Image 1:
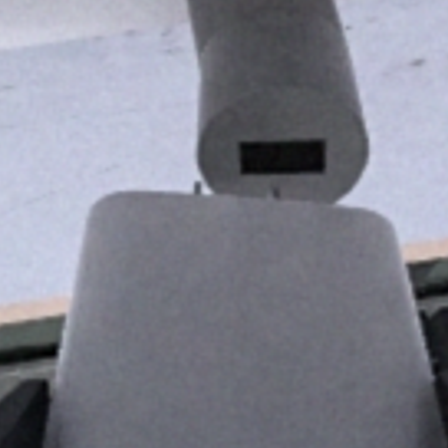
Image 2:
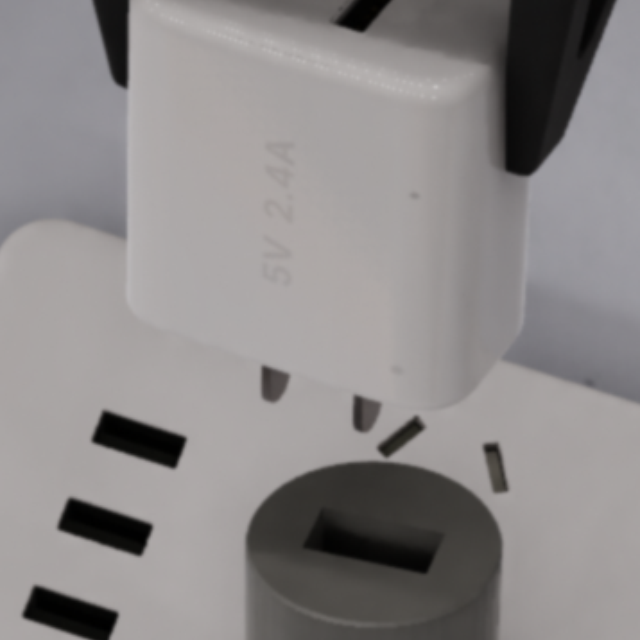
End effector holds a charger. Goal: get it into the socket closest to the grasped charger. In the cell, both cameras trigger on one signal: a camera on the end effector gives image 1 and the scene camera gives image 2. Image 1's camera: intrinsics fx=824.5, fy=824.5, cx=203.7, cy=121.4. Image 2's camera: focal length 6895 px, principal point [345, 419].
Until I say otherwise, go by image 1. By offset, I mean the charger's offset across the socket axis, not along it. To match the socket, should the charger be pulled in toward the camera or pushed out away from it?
Pushed out
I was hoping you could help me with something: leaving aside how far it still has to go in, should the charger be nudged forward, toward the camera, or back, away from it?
back
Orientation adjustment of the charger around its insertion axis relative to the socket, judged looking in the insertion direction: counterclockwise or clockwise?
counterclockwise
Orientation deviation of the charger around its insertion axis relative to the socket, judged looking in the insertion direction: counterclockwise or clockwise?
clockwise
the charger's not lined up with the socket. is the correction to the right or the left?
to the right
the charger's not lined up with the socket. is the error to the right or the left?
to the left
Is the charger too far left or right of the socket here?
left
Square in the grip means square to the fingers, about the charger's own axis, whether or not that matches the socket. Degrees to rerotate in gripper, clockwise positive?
-8°
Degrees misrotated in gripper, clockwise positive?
+8°
